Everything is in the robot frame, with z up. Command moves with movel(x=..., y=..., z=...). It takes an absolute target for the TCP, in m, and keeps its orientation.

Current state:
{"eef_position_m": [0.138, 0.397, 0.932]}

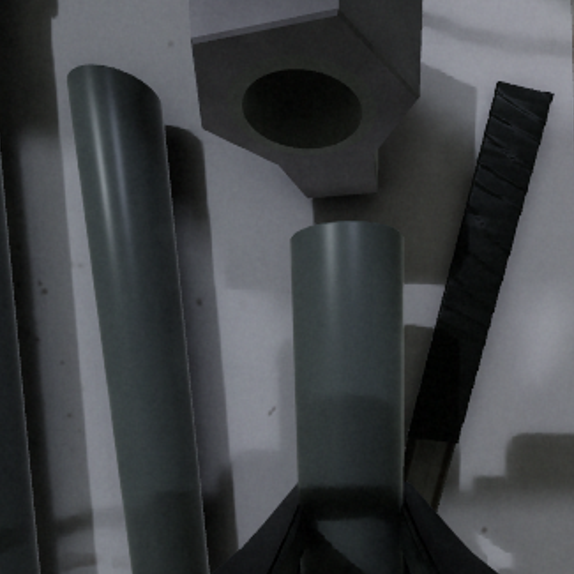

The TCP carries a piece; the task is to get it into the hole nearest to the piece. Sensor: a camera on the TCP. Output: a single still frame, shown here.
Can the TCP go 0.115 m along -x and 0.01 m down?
movel(x=0.023, y=0.397, z=0.922)
